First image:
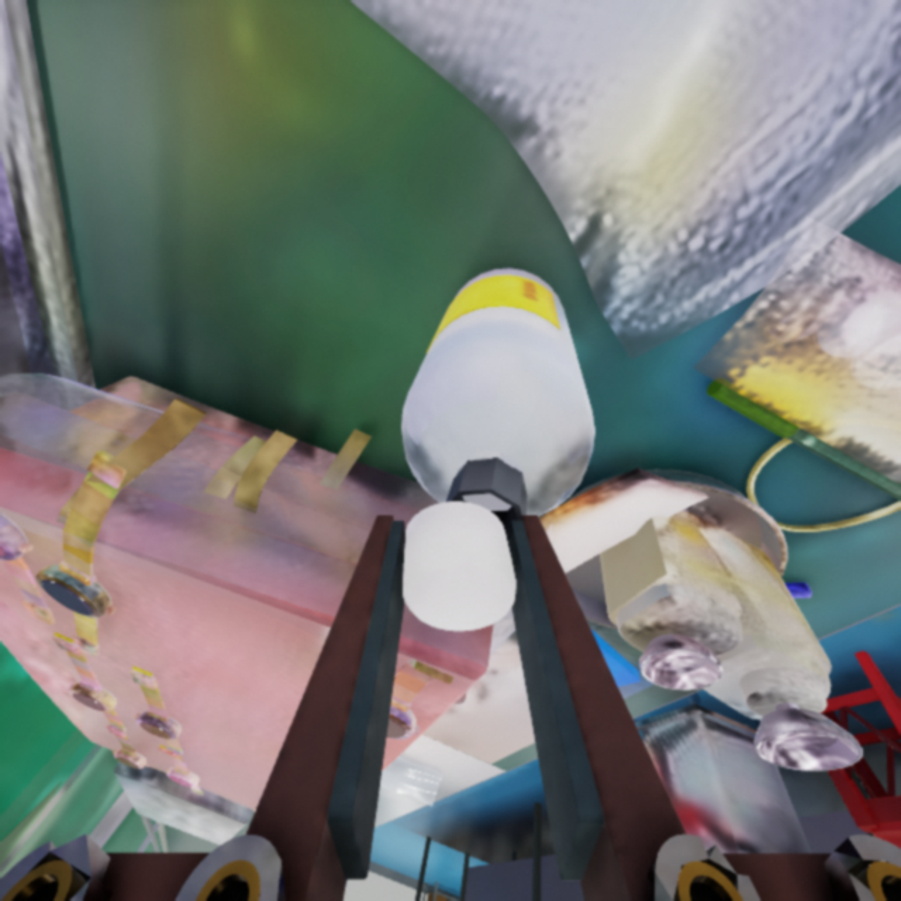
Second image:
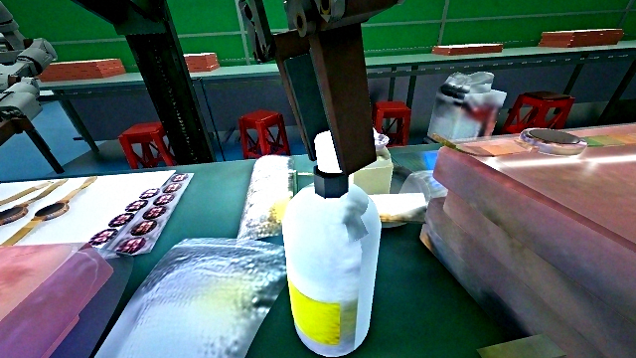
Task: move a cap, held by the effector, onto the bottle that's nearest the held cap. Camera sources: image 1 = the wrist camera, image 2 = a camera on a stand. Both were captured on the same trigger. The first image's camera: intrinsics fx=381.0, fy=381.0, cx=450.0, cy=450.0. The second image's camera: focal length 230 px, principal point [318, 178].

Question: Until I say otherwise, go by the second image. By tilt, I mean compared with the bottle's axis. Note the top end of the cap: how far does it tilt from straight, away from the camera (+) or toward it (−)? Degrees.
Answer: 10°
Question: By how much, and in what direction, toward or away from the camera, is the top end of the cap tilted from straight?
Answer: 10° away from the camera
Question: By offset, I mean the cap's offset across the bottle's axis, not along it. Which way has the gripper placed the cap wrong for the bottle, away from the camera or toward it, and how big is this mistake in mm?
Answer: Toward the camera, 4.1 mm.
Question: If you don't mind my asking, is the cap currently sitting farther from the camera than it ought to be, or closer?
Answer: closer
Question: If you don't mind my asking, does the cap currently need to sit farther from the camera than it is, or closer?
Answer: farther
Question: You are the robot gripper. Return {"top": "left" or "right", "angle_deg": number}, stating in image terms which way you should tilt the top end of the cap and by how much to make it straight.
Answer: {"top": "right", "angle_deg": 7}
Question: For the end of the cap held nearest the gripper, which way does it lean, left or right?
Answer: left
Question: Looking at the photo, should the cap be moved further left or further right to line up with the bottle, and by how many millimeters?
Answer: Further left, 6.4 mm
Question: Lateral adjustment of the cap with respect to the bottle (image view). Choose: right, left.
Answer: Left
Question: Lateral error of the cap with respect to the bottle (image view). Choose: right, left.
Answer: Right
